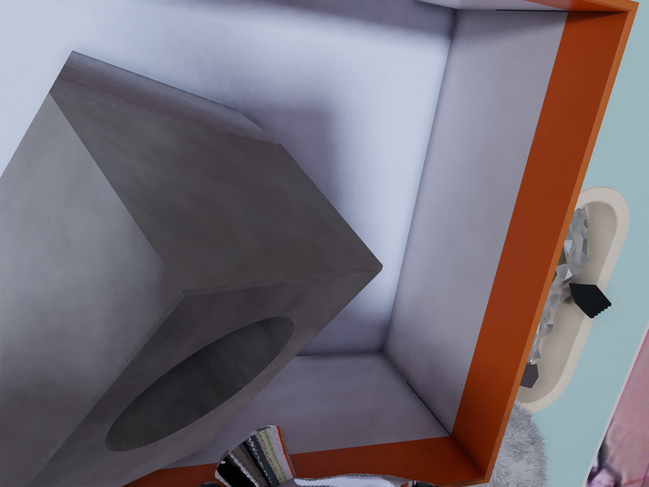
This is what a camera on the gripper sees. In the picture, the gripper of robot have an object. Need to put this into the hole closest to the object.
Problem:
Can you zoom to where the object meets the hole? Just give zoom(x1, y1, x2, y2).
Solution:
zoom(10, 127, 370, 487)
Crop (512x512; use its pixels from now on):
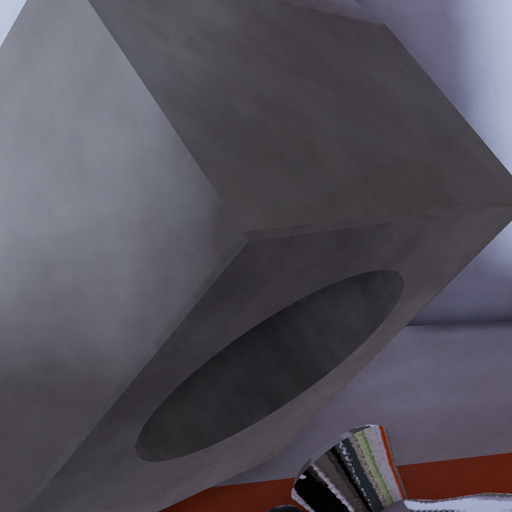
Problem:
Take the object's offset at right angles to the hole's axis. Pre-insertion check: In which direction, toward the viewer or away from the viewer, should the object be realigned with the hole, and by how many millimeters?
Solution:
Toward the viewer, 2.0 mm
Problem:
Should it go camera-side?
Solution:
Yes.
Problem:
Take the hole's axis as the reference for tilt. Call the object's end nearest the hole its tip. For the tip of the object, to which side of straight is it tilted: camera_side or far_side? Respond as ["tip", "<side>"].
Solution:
["tip", "far_side"]
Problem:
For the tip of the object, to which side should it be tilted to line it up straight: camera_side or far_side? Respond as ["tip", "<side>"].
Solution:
["tip", "camera_side"]
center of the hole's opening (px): [280, 366]
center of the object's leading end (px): [336, 456]
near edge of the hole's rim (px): [254, 326]
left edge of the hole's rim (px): [142, 460]
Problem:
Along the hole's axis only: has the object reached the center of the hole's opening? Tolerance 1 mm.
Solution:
no
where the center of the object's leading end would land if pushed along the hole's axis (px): [281, 370]
